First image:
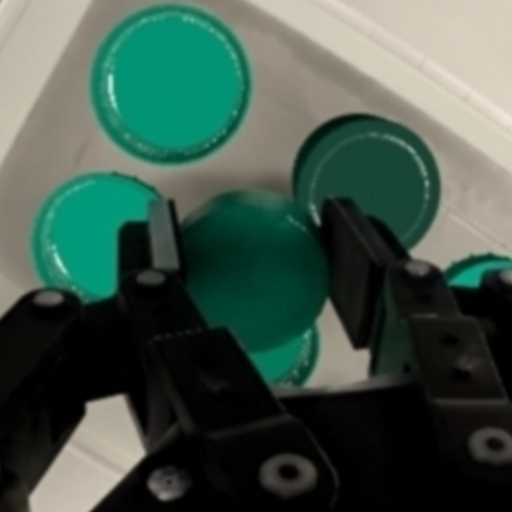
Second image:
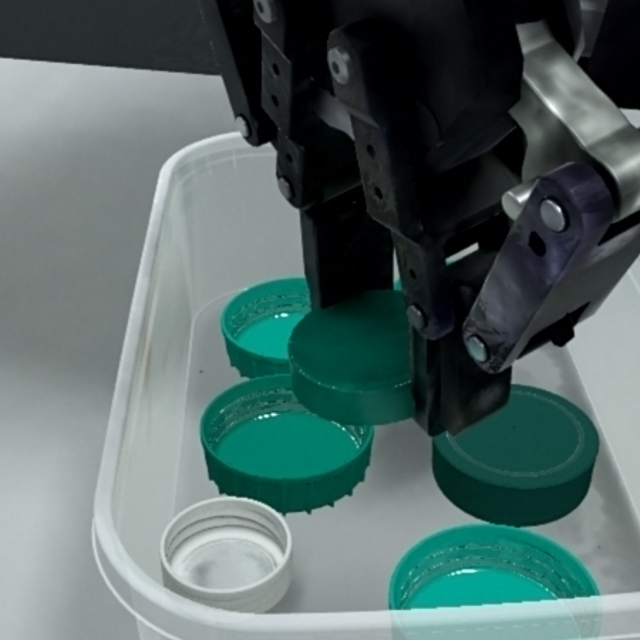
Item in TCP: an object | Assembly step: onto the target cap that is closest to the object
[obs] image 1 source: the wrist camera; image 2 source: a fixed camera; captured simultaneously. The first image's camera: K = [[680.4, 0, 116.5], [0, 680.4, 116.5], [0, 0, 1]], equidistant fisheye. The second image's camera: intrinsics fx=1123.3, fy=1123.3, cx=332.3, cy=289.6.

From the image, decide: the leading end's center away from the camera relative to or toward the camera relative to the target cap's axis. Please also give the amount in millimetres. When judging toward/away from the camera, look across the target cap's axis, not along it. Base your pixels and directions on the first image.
Toward, 26 mm
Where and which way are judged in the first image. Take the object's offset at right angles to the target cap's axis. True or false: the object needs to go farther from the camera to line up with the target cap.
True
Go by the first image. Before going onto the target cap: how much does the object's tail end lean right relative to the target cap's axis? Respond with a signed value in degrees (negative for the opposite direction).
-2
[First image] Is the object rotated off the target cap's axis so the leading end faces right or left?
Right
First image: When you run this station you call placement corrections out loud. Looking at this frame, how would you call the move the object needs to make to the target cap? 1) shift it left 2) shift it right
1
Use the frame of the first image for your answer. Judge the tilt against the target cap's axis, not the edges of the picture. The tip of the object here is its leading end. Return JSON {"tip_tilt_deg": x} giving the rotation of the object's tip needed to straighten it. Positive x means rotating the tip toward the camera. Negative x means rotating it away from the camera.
{"tip_tilt_deg": -8}
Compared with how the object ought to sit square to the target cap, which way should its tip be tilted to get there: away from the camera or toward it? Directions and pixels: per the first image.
Away from the camera
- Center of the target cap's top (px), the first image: (245, 350)
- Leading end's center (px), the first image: (247, 265)
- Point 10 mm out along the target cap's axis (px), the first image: (245, 366)
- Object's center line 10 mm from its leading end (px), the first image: (246, 284)
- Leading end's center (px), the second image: (375, 370)
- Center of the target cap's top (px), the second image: (287, 422)
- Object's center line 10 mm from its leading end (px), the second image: (371, 337)
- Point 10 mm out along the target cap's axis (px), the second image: (286, 387)
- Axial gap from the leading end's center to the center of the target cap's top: 4 mm
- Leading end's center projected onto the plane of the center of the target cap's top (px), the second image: (375, 385)
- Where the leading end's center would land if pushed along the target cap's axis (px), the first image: (247, 260)
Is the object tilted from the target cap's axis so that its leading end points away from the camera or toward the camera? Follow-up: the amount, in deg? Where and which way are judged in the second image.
Away, 3°
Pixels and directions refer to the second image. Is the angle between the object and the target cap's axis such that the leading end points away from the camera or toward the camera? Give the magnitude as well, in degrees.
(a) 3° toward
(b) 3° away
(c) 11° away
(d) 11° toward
b
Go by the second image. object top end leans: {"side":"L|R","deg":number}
{"side":"L","deg":7}
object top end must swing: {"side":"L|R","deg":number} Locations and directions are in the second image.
{"side":"R","deg":7}
